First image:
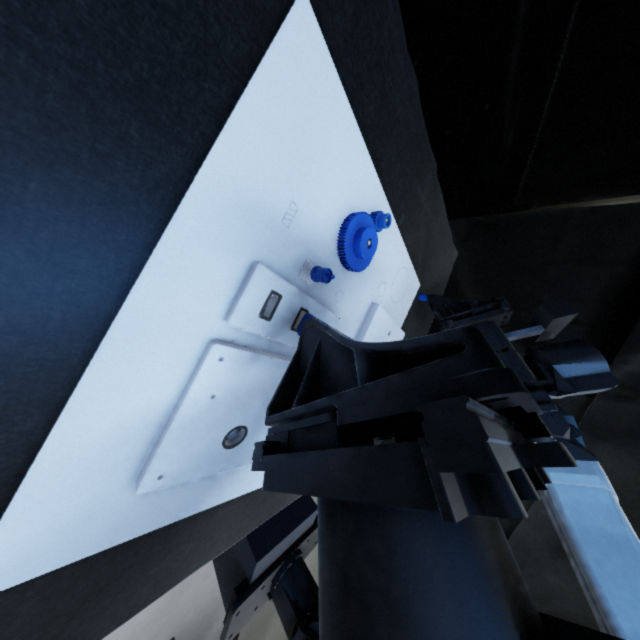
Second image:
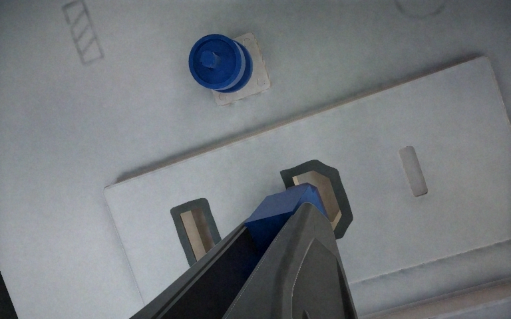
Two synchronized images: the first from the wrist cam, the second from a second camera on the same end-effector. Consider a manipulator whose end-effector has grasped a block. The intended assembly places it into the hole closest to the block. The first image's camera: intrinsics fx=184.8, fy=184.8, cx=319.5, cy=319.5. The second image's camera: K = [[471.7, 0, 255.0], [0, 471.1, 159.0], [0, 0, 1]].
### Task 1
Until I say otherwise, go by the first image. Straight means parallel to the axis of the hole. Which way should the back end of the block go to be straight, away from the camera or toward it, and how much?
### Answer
Away from the camera, 14.7 degrees.

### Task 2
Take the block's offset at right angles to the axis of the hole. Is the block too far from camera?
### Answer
No

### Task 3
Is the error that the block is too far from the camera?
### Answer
No

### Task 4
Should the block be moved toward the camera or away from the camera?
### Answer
away from the camera
